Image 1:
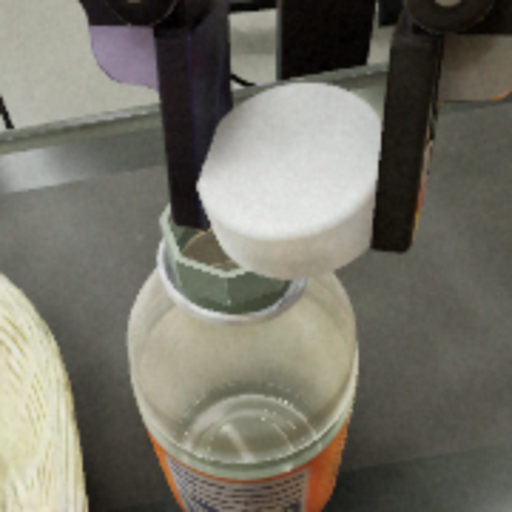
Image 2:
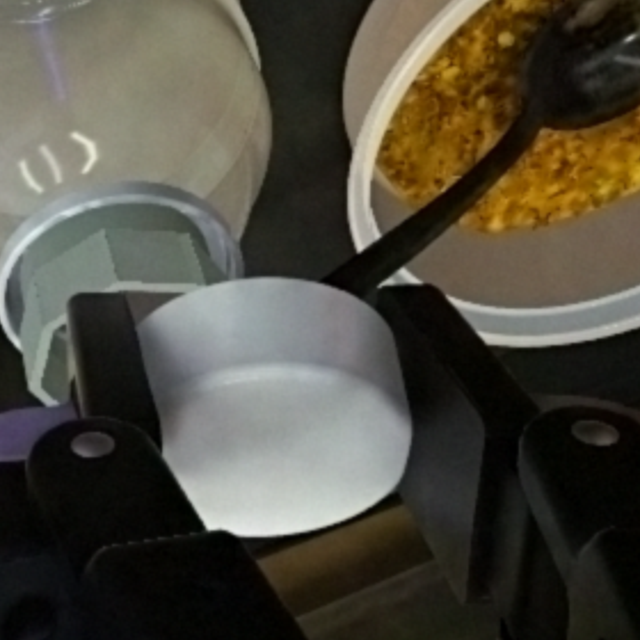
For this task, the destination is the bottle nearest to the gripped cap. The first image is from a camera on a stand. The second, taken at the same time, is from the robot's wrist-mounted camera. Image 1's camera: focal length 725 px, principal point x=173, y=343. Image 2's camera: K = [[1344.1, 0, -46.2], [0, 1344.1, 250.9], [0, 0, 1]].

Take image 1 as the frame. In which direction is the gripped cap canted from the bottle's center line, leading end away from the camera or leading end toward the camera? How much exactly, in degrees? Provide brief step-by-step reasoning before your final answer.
Leading end at x=299, y=201
10 mm back along its center line: x=291, y=169
If it were straight, that would be at x=301, y=165
The difference has a component of 2.8 px toward the camera
At about 4.28 px/mm, that's 2.8 / 4.28 = 0.7 mm
Its rear end leans asin(0.7 / 10) = 4° that way, so its leading end points away from the camera
So: 4° away

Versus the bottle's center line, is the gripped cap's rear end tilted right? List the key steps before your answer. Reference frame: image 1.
Leading end at x=299, y=201
10 mm back along its center line: x=291, y=169
If it were straight, that would be at x=301, y=165
The difference has a component of 10.2 px left
At about 5.66 px/mm, that's 10.2 / 5.66 = 1.8 mm
Its rear end leans asin(1.8 / 10) = 10° that way, so its leading end points right
So: No

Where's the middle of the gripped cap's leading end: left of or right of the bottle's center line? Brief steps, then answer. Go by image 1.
Leading end at x=299, y=201, bottle at x=230, y=218
Gap along the axis ≈ 5.4 mm
Pushed straight on, it lands at x=297, y=219
Its miss has a component of 67.1 px right
Scale that way ≈ 5.07 px/mm
Offset = 67.1 / 5.07 = 13.2 mm
So: Right

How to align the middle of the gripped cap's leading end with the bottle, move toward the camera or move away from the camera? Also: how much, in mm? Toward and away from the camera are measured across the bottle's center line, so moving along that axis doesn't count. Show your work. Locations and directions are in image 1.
Image 1: leading end at x=299, y=201, bottle at x=230, y=218
Image 2: leading end at x=254, y=369, bottle at x=139, y=363
Let g be the gap along the axis, d the offset away from image 1's camera, and s the offset to the right in image 1
s ≈ 13.3 mm
In image 1 it looks 2.0 mm out along the axis: 0.62 g + 0.78 d - 0.06 s = 2.0
In image 2 it looks 4.5 mm out along the axis: 0.72 g - 0.69 d = 4.5
Solving: g = 5.5 mm, d = -0.8 mm
So: 0.8 mm away
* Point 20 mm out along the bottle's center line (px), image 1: x=226, y=146
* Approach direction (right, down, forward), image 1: [0.11, 0.48, 0.87]
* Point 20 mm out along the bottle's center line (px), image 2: x=175, y=484
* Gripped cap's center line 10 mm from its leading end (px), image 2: x=262, y=435
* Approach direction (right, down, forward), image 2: [-0.10, -0.64, 0.77]
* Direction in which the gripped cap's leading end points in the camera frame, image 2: [0.06, -0.72, 0.69]
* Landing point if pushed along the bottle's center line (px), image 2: x=242, y=339
